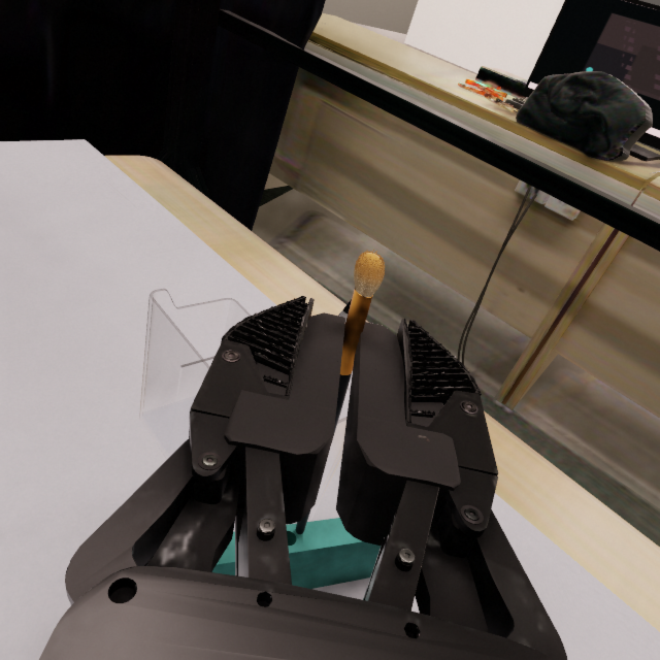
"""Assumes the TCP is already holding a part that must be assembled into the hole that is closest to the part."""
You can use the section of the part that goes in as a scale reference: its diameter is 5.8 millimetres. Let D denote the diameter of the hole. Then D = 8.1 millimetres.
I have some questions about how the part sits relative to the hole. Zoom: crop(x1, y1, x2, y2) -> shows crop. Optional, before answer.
crop(250, 480, 360, 590)
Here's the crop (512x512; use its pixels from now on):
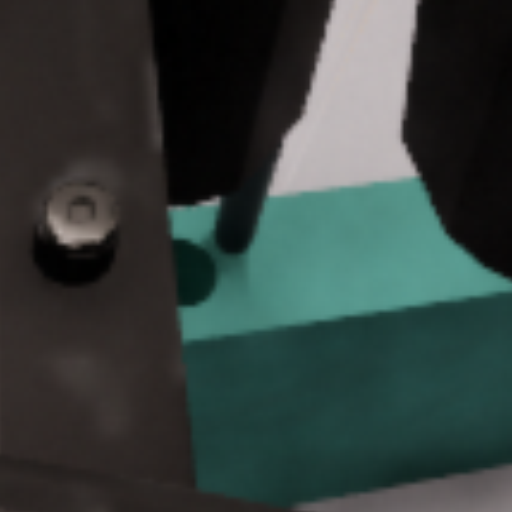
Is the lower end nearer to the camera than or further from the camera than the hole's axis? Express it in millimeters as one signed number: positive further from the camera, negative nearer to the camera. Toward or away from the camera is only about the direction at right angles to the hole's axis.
5.6
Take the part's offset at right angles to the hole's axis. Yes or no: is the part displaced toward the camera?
No
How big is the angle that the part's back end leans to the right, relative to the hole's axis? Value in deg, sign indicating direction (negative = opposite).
-5
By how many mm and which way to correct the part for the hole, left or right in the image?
3.8 mm left
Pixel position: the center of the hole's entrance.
(181, 272)
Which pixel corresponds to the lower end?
(230, 245)
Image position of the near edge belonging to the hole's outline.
(167, 303)
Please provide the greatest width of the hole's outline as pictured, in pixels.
75 px
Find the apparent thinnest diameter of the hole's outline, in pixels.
66 px
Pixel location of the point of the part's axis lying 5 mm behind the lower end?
(237, 218)
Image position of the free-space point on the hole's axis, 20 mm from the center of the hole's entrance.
(226, 164)
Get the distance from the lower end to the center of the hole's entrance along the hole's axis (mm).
0.1 mm
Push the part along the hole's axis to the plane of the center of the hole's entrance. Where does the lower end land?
(230, 246)
